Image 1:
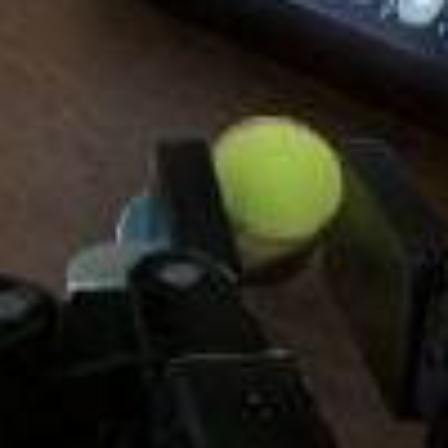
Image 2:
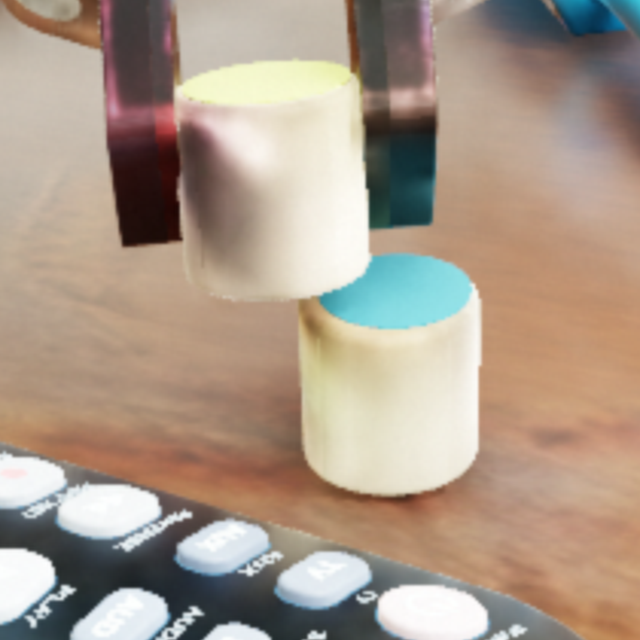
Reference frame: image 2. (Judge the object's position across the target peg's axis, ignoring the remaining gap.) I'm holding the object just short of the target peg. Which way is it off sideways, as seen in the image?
Left.
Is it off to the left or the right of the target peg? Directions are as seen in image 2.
left
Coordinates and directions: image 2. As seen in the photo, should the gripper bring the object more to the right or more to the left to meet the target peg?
It should bring it more to the right.
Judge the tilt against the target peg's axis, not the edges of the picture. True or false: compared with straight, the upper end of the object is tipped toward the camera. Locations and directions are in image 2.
False
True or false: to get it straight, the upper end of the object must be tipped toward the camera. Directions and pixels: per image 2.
True
